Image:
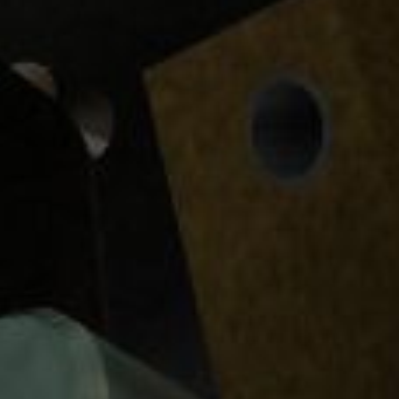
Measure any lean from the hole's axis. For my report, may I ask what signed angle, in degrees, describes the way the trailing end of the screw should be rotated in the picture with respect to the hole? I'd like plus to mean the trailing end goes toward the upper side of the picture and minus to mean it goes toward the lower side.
-13°

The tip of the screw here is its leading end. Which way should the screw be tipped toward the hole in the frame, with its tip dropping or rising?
rising

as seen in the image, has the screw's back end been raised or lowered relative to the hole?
it's been raised.

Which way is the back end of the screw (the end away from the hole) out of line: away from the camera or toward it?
Toward it

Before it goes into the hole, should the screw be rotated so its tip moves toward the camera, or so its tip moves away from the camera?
It should be rotated so its tip moves toward the camera.
